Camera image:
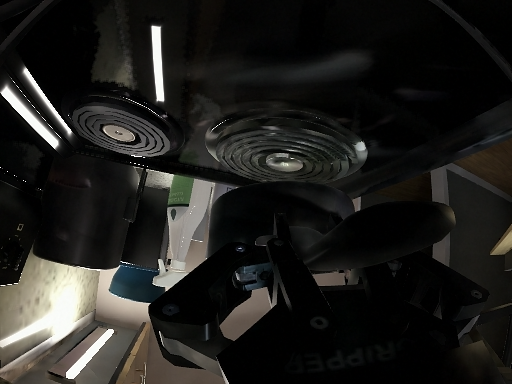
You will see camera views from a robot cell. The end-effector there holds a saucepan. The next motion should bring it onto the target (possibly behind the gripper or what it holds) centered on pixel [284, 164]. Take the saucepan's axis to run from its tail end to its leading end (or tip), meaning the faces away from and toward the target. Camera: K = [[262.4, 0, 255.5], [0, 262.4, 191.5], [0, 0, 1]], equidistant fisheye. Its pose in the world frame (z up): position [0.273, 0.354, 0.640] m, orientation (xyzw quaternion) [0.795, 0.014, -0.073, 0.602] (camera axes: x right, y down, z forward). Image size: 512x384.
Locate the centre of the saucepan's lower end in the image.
[282, 206]
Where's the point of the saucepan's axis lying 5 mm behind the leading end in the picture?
[282, 209]
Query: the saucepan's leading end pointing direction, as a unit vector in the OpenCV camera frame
[0.01, -0.93, 0.37]
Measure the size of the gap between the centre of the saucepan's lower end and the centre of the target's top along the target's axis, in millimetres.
52.2 mm
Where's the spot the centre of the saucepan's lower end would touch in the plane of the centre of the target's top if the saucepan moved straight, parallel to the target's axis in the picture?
[286, 169]
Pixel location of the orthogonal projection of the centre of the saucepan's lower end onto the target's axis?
[280, 203]
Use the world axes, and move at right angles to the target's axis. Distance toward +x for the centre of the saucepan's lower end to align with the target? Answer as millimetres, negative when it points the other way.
-2.8
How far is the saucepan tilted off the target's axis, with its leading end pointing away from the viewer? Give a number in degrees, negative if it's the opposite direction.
+6
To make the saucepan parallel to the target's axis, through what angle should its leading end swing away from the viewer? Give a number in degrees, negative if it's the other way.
-6
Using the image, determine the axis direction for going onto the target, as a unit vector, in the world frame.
[0.00, 0.00, -1.00]
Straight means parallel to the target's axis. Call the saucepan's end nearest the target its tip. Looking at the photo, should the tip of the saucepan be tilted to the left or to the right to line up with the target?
To the right.
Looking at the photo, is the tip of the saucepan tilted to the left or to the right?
To the left.
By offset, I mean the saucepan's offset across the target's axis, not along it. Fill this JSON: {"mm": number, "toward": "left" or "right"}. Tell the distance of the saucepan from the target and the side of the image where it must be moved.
{"mm": 2.8, "toward": "left"}
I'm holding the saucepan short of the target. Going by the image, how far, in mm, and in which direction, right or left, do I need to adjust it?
2.8 mm, left
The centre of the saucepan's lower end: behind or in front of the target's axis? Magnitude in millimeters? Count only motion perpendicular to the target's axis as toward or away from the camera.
Hard to tell from this view: somewhere between 8.0 mm behind and 24.0 mm behind. A closer look or another angle would help.
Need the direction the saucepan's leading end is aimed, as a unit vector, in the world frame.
[-0.13, -0.10, -0.99]
